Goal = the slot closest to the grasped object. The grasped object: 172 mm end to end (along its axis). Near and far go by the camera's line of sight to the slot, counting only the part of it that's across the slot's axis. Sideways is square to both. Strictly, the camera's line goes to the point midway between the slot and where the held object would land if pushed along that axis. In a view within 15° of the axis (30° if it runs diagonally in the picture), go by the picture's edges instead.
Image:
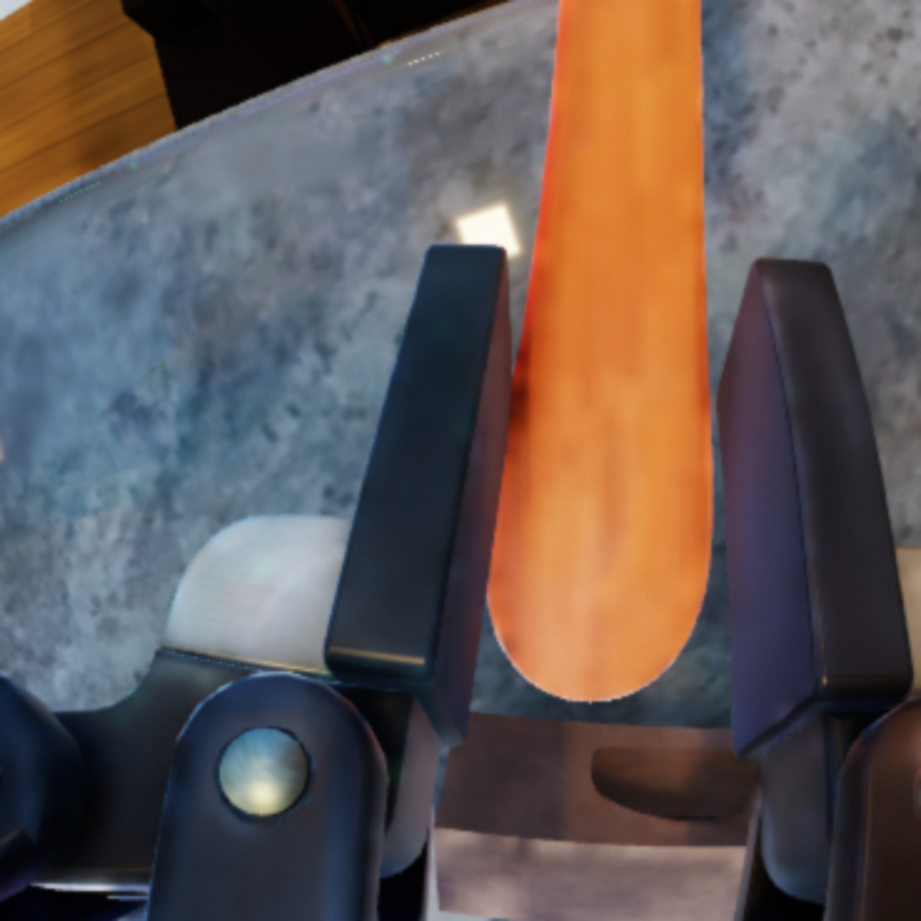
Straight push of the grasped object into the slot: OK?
Not yet. Tilt the grasped object's back end 3 degrees right and 13 degrees towards the camera, pivoting on its leading end. Shift the grasped object 17.7 mm right and 10.9 mm away from the camera. Then guide it straight in.
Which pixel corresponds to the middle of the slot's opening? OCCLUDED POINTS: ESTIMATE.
(685, 784)
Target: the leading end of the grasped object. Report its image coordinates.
(580, 685)
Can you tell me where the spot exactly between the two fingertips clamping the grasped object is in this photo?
(623, 323)
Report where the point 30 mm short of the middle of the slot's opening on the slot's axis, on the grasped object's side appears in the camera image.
(731, 675)
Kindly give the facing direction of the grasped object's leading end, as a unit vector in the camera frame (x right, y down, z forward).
[-0.04, 0.98, 0.21]
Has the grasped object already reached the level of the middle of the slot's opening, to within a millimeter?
no
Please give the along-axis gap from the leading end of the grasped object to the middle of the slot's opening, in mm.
34.8
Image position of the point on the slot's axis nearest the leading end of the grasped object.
(739, 653)
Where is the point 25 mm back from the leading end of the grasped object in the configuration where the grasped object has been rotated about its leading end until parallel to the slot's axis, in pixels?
(606, 535)
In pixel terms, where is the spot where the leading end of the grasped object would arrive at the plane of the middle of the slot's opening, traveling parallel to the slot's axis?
(555, 811)
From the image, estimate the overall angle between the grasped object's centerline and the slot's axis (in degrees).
14
